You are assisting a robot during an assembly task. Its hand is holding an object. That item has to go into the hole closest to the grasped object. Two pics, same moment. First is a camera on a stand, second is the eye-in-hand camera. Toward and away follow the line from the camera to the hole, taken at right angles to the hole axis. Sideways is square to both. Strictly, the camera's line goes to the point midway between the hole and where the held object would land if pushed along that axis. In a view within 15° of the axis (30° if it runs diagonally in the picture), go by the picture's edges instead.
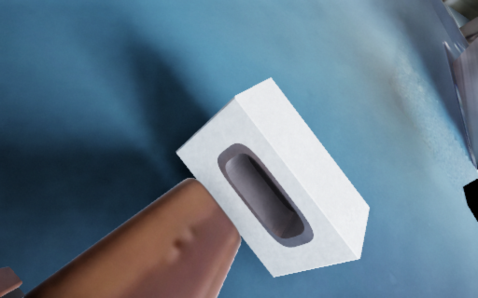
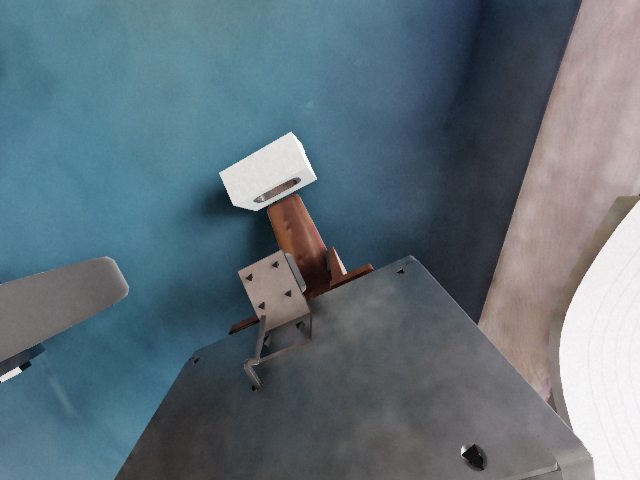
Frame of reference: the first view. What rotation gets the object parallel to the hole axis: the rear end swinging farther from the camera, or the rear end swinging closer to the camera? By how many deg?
11 degrees farther
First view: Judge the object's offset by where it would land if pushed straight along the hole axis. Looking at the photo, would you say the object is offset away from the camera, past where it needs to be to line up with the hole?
Yes
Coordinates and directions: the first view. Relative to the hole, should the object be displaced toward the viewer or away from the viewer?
Toward the viewer
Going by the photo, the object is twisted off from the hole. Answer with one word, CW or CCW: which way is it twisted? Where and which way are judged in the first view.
CW
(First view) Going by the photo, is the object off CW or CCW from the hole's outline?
It's off 2° CW.
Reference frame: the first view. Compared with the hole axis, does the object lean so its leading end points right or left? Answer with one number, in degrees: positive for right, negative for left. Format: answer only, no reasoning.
-4
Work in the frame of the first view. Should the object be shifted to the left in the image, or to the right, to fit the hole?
It should be shifted to the right.
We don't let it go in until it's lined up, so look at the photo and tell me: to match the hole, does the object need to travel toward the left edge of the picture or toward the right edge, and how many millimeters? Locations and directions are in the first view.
Toward the right edge, 12.1 mm
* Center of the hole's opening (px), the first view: (263, 197)
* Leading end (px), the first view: (212, 210)
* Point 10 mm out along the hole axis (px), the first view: (251, 213)
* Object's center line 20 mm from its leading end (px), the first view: (188, 239)
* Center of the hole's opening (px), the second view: (277, 190)
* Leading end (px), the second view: (282, 201)
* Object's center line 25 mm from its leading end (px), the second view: (291, 222)
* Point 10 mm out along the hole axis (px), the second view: (282, 200)
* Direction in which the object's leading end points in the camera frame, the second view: [-0.39, -0.88, 0.26]
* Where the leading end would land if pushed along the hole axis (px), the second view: (281, 198)
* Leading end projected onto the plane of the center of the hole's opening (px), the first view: (216, 206)
